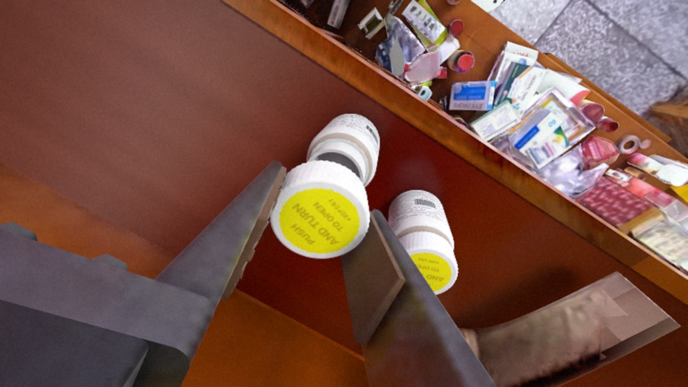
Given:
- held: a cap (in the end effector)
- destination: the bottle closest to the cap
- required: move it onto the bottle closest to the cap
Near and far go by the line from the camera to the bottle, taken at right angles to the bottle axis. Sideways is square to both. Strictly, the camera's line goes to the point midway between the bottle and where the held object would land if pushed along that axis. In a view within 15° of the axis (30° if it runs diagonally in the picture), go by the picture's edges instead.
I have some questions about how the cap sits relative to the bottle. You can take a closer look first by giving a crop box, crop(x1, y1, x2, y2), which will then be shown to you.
crop(240, 110, 380, 250)
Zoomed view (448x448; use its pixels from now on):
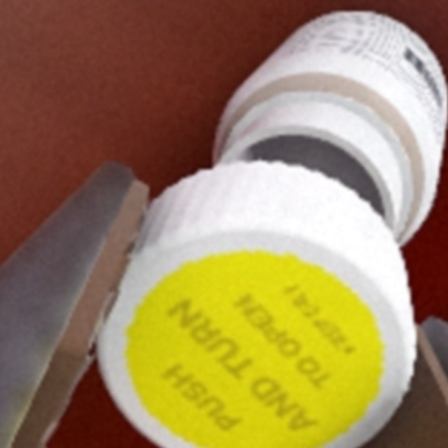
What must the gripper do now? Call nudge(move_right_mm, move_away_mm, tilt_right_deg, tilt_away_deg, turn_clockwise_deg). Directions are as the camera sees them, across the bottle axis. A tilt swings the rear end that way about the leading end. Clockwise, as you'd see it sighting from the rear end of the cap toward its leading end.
nudge(-0.3, 1.9, -10, 1, 0)
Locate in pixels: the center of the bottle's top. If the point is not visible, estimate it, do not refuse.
(298, 218)
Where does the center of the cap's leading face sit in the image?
(263, 293)
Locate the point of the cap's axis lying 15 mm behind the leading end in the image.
(255, 362)
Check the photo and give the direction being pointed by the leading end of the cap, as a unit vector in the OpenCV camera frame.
[-0.01, -0.51, 0.86]
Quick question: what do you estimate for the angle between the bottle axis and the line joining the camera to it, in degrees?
26 degrees
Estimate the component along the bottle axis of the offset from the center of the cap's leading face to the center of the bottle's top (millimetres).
29 mm
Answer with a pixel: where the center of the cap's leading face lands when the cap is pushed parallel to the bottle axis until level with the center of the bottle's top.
(304, 209)
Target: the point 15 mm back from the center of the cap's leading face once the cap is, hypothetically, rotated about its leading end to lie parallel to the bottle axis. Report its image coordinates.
(232, 354)
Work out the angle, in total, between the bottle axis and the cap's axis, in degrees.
10 degrees
